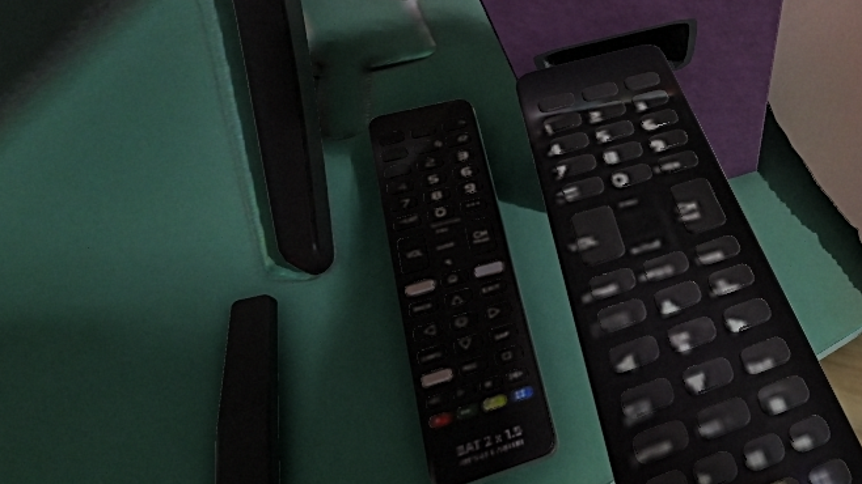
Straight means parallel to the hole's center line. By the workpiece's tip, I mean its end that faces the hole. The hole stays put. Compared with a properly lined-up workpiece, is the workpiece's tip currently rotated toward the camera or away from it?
The tip is rotated 12.5° away from the camera.

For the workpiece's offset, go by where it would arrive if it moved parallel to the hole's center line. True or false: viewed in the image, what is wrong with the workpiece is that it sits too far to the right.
False
